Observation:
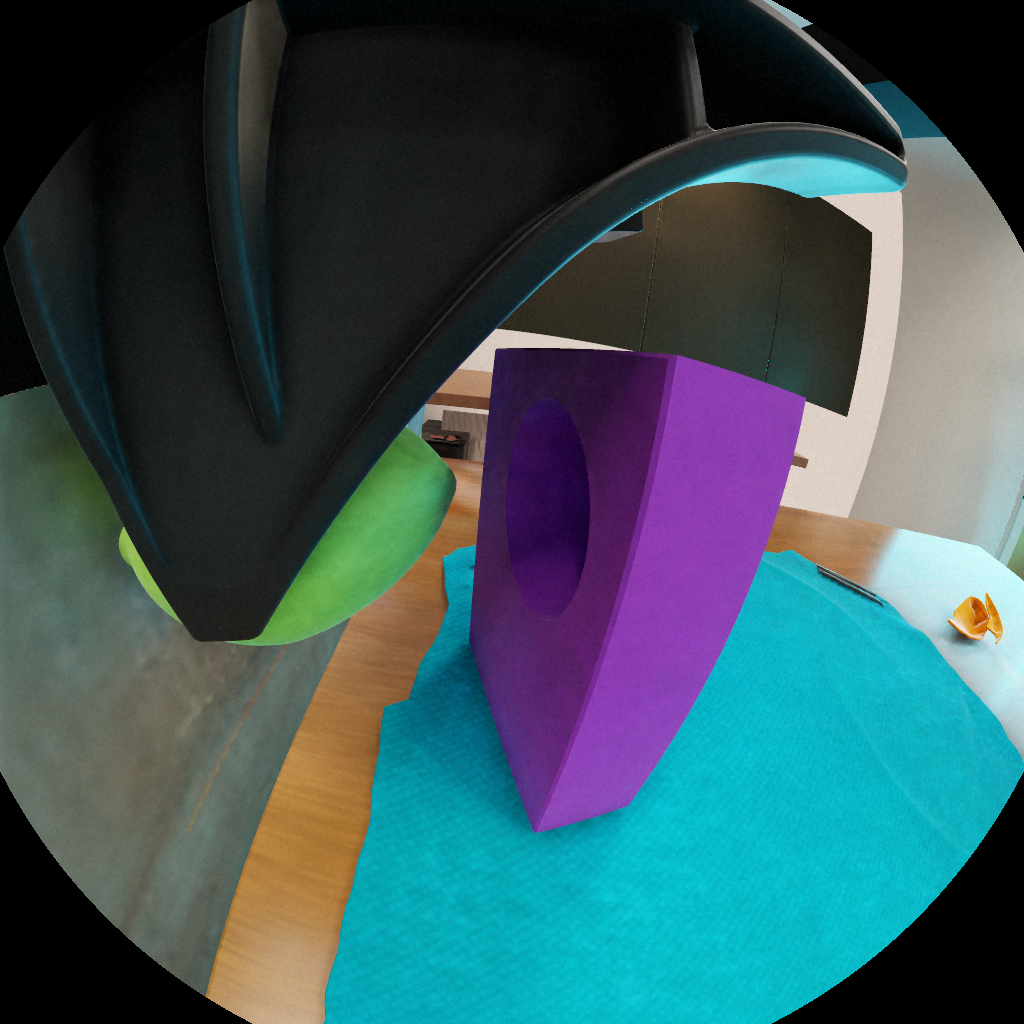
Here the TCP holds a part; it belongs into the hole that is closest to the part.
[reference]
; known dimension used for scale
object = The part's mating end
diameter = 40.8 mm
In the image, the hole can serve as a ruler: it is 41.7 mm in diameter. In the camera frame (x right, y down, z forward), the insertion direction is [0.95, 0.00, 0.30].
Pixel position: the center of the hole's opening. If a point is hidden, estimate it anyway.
(537, 509)
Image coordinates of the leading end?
(456, 480)
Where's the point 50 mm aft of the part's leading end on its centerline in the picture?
(211, 527)
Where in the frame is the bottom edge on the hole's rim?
(534, 615)
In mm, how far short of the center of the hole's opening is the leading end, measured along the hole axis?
15.0 mm
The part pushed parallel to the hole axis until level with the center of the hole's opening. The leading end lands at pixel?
(533, 482)
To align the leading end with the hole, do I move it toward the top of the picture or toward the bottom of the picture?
Down
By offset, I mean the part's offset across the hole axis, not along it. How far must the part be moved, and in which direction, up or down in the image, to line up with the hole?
5.2 mm down
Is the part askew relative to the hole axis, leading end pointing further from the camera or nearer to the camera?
Nearer
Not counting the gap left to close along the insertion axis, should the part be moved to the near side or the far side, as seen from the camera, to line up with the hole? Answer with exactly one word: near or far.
near
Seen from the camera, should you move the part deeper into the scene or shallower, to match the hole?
Shallower
